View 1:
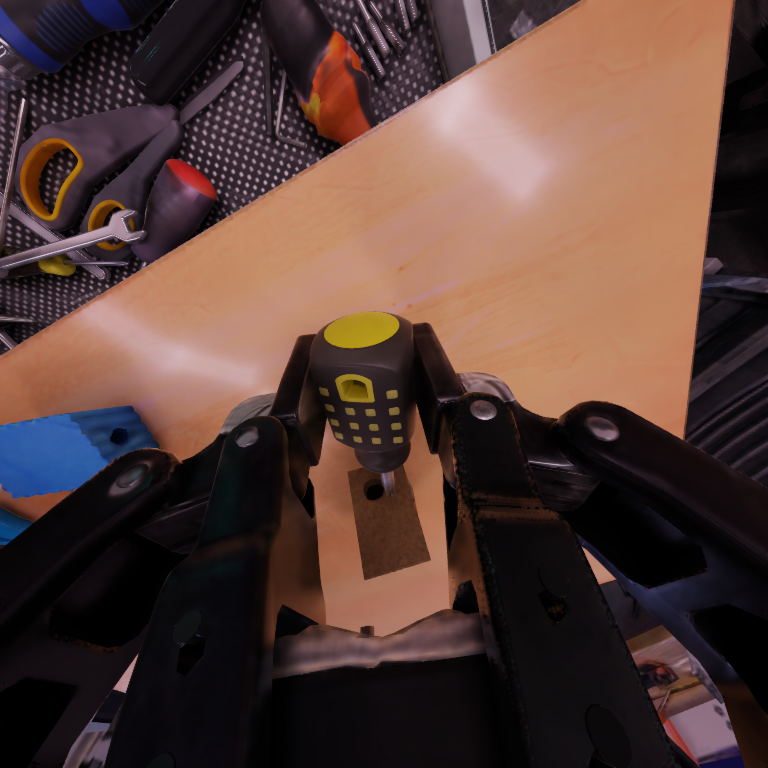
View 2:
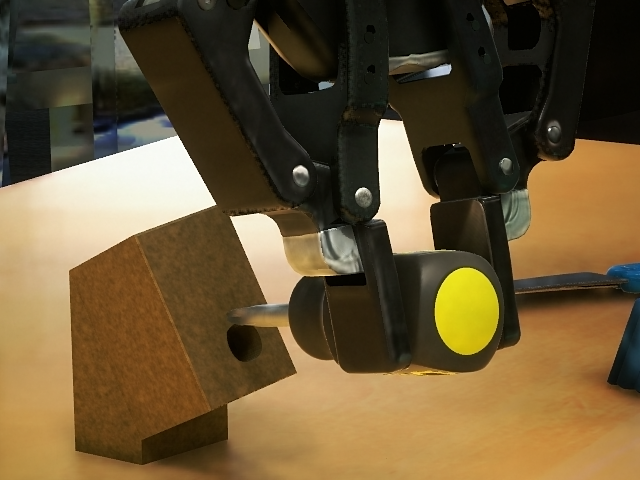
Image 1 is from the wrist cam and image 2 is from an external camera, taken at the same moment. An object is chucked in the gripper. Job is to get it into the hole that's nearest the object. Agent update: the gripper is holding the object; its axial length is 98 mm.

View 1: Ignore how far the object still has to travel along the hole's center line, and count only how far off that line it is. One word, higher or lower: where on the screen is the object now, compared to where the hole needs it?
lower

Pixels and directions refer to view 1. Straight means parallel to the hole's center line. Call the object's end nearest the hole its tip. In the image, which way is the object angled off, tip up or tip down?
Tip down

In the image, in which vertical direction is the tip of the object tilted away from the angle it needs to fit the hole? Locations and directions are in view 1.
Down

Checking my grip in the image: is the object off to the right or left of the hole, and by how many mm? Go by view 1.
Right, 10.6 mm

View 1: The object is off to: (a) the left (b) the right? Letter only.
b
